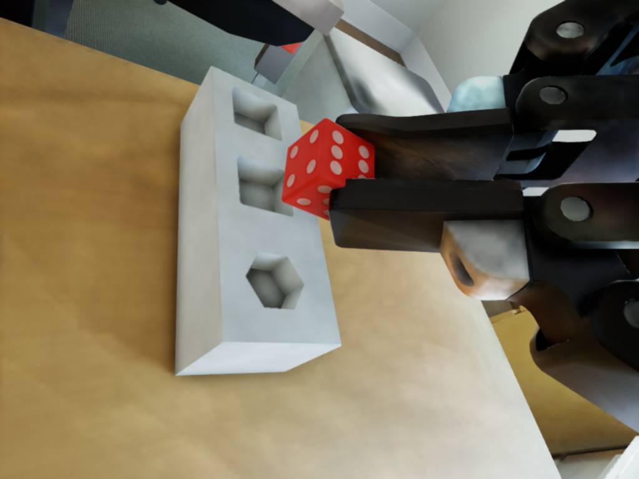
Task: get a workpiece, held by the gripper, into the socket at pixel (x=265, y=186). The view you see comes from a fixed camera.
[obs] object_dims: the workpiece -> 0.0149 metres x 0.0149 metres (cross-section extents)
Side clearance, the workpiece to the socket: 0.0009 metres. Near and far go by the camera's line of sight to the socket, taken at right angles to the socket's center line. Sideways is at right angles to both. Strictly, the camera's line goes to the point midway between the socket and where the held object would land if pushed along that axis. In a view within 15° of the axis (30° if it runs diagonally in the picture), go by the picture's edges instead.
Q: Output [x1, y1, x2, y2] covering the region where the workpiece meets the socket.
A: [150, 90, 420, 360]
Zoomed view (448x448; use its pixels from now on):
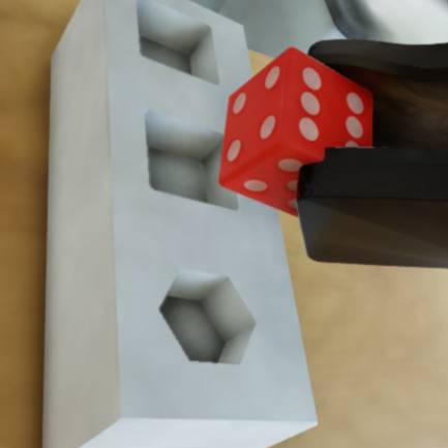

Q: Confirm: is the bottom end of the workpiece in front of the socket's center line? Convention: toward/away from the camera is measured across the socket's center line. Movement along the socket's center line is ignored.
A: yes

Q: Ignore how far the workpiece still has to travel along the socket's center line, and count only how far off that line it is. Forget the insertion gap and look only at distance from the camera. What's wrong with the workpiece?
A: Too close to the camera.

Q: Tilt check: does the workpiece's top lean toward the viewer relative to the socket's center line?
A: yes

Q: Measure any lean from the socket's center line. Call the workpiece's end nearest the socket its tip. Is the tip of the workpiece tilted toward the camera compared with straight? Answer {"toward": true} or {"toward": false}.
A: {"toward": false}

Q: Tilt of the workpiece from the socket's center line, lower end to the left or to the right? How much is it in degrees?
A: left, 8°

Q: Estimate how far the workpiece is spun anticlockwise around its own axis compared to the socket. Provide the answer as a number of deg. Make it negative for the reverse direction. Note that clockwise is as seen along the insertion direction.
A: -7

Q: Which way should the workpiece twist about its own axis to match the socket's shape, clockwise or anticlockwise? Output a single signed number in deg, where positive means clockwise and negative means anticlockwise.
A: -7

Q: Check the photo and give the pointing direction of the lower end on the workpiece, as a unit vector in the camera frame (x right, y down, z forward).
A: [-0.61, 0.26, 0.75]

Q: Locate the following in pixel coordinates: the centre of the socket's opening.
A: (192,159)

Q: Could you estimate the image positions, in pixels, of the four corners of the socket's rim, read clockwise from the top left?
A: (143,107), (227,135), (239,211), (149,188)

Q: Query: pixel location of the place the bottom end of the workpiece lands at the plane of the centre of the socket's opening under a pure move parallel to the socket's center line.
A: (206,215)

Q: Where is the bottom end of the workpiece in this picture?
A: (264,158)

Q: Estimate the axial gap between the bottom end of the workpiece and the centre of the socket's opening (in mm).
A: 16.3 mm

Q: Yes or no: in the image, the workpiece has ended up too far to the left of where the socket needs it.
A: No

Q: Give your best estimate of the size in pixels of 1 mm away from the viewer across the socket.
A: 3.9

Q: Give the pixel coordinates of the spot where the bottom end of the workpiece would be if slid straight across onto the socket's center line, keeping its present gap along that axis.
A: (245,99)
